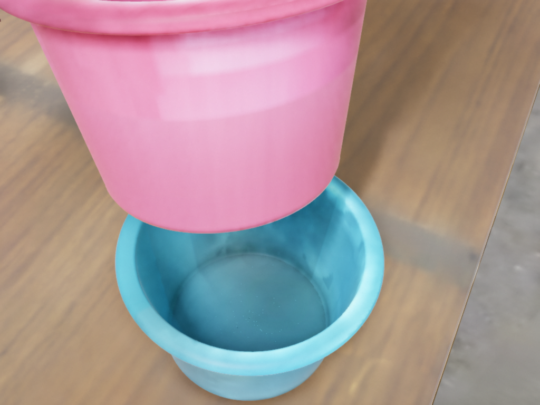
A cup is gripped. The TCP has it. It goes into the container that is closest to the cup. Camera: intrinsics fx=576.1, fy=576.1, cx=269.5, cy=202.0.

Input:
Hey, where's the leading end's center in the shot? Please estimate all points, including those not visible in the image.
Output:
[223, 159]
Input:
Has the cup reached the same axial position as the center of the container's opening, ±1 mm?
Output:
No
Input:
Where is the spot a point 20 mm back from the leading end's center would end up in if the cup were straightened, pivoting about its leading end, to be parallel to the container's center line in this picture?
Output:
[220, 90]
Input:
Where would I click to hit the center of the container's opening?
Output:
[251, 242]
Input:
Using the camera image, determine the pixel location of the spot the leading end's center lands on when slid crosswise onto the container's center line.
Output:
[253, 150]
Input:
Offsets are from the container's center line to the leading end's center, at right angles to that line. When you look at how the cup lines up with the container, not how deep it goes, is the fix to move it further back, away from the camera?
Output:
Yes
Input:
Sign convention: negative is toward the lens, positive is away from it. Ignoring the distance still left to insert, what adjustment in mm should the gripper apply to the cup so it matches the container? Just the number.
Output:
3
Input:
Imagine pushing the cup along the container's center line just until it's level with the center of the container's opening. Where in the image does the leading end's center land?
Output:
[226, 252]
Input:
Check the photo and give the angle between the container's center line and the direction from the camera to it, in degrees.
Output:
35
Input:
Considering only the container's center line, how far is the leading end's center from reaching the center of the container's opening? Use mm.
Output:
37 mm
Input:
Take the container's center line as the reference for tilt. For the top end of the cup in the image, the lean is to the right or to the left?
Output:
left
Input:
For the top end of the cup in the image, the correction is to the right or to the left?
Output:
right
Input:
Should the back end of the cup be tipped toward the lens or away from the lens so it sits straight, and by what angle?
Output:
Toward the lens, 13°
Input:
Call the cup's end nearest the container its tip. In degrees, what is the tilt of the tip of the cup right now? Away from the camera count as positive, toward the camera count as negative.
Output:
-13°
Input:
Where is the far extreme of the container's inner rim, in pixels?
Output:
[249, 158]
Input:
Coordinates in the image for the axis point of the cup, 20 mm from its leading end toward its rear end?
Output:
[212, 78]
